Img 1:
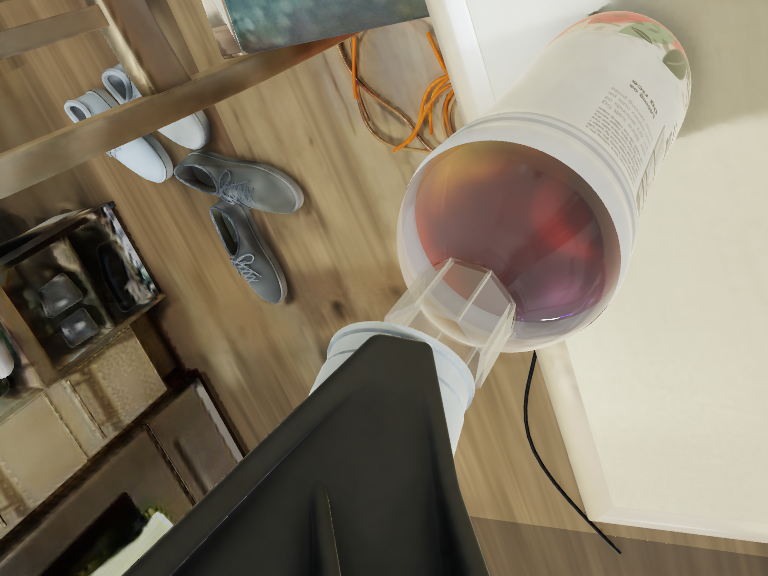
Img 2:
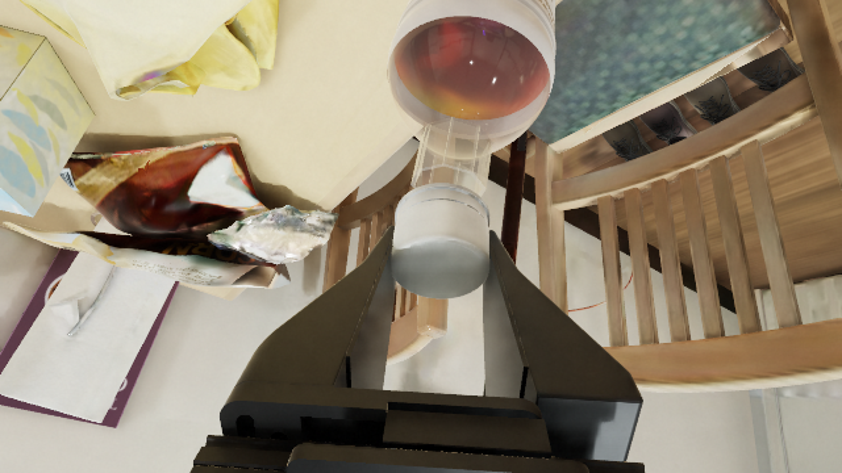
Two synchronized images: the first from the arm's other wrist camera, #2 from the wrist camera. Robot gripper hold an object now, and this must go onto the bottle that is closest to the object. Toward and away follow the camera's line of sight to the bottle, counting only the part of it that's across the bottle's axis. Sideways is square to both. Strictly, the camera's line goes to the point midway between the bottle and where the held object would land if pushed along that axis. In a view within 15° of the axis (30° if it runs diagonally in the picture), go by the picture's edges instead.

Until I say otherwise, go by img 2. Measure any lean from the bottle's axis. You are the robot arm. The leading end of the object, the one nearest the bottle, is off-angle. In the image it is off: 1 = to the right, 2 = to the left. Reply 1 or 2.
2

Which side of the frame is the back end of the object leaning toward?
Right

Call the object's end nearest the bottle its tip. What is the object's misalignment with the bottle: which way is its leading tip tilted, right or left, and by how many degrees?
Left, 6 degrees

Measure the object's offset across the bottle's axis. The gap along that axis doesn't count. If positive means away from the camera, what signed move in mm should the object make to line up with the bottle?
-3.2 mm

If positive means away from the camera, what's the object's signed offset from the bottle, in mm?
+3.2 mm

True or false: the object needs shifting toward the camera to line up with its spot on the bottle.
True

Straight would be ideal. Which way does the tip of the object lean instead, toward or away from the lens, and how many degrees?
Away from the lens, 15°
